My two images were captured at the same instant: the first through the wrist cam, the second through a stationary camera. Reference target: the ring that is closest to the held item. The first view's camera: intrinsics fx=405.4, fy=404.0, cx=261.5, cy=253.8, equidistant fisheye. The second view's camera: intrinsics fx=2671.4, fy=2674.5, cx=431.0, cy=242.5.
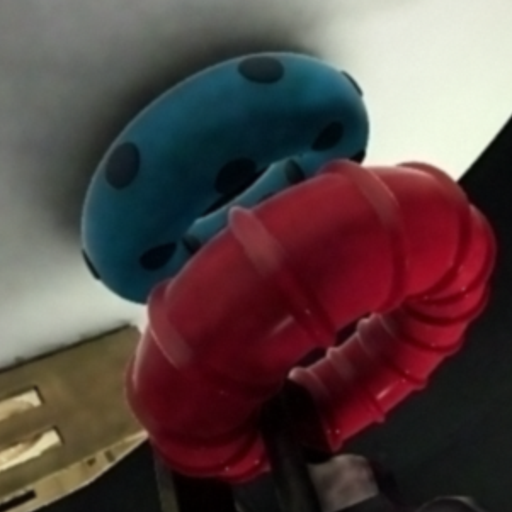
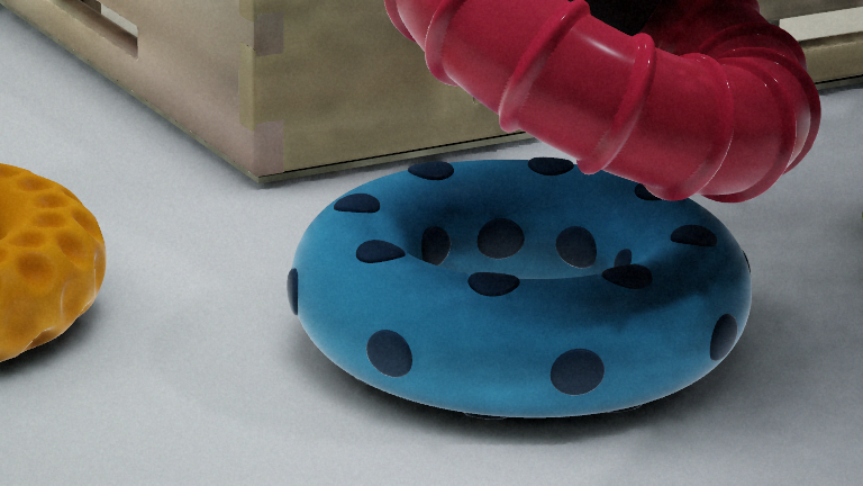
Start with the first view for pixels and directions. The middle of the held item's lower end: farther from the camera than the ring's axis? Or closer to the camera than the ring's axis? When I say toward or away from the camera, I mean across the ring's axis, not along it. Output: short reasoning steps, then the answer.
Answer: The first view: leading end at (299, 306), ring at (262, 230)
The second view: leading end at (568, 95), ring at (524, 215)
Let g be the gap along the axis, d the offset away from the first view's camera, and s the offset to the right in the first view
s ≈ -4.3 mm
In the first view it looks 21.7 mm out along the axis: 0.94 g + 0.33 d + 0.01 s = 21.7
In the second view it looks 8.0 mm across the axis (right is positive): -0.99 d - 0.11 s = 8.0
Solving: g = 25.8 mm, d = -7.6 mm
Answer: Closer
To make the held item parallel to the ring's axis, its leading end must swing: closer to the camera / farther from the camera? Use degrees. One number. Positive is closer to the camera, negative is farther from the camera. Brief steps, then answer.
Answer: If it were straight, the held item would be seen about 83° from end-on
It's seen about 58° from end-on
Its back end leans 83 - 58 = 25° closer to the camera, so its leading end points farther from the camera
Answer: 25
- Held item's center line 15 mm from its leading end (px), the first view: (330, 348)
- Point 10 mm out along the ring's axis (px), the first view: (282, 256)
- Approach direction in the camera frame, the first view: [-0.56, -0.78, 0.28]
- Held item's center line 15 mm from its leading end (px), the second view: (601, 34)
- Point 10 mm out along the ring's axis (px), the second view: (526, 170)
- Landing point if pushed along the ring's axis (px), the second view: (563, 211)
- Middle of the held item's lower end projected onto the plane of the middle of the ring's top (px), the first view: (245, 231)
